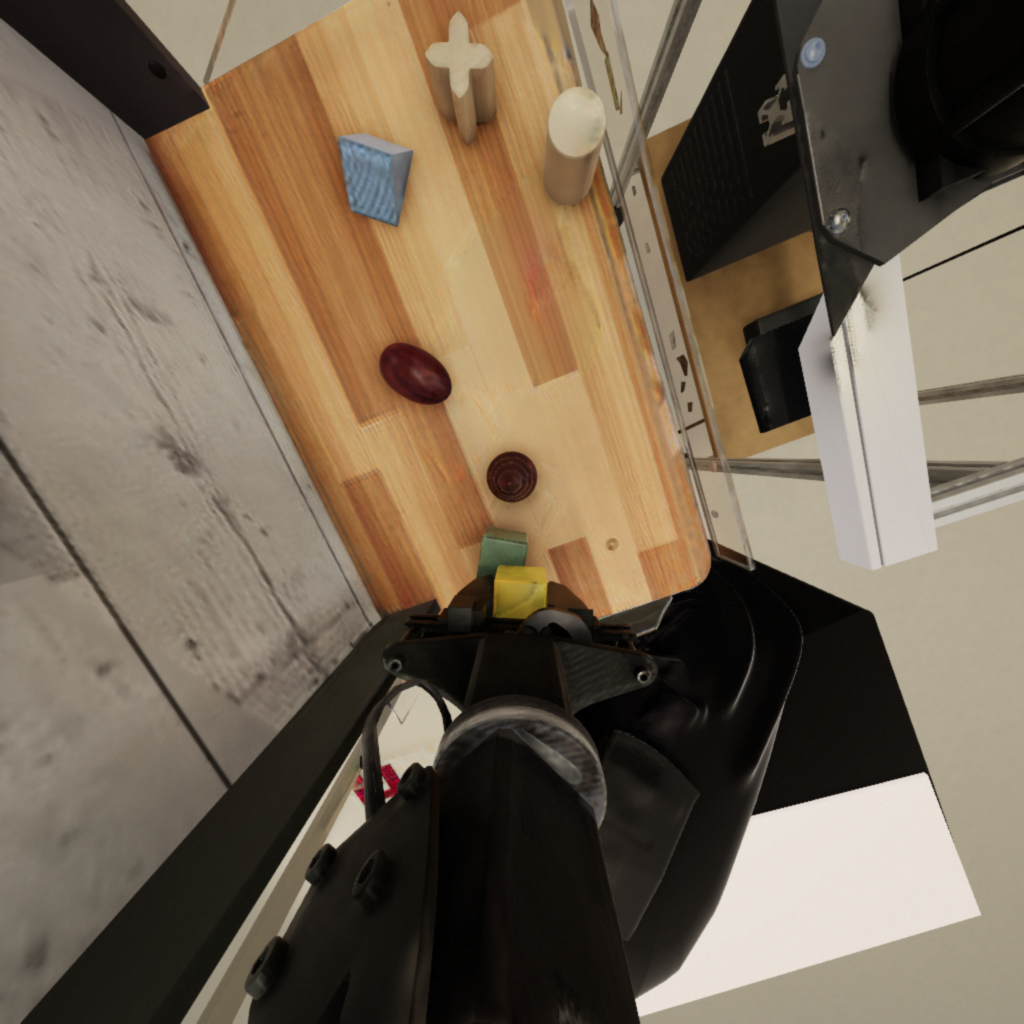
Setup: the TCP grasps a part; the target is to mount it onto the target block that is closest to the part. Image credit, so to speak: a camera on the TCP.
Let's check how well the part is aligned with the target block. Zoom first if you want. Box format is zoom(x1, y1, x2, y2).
zoom(450, 460, 640, 650)
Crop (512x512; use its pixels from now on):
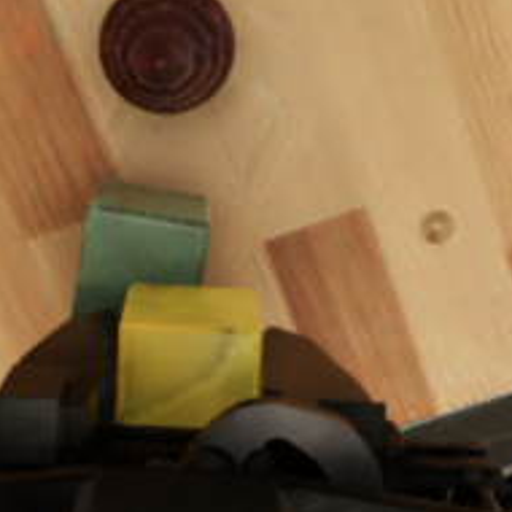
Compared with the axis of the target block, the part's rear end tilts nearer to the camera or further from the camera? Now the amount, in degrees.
Nearer, 4°
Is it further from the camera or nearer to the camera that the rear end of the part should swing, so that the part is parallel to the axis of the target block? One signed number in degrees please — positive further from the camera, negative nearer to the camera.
+4
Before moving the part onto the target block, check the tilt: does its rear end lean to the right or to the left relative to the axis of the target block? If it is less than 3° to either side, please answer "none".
none
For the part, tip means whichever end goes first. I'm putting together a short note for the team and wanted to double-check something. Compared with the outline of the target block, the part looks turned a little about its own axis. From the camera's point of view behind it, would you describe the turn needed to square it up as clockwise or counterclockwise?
Clockwise
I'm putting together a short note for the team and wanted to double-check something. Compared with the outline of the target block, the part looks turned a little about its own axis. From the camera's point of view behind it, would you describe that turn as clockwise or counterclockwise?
Counterclockwise
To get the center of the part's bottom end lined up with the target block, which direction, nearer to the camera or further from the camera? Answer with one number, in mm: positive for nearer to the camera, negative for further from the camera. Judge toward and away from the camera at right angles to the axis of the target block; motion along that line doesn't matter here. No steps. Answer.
-1.3
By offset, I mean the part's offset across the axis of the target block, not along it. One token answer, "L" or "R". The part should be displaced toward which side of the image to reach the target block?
L
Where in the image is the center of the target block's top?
(129, 337)
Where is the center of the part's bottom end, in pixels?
(190, 346)
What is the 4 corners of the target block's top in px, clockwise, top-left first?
(87, 204), (213, 225), (169, 463), (51, 443)
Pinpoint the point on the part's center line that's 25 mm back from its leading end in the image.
(190, 391)
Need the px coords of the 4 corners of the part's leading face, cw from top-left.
(130, 282), (256, 288), (250, 409), (126, 403)
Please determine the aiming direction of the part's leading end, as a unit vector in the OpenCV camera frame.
[0.03, -0.11, 0.99]
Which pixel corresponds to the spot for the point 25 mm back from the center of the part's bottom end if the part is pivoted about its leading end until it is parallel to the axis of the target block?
(190, 400)
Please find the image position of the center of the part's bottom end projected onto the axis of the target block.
(128, 346)
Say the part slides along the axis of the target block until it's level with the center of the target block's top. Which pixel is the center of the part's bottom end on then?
(190, 337)
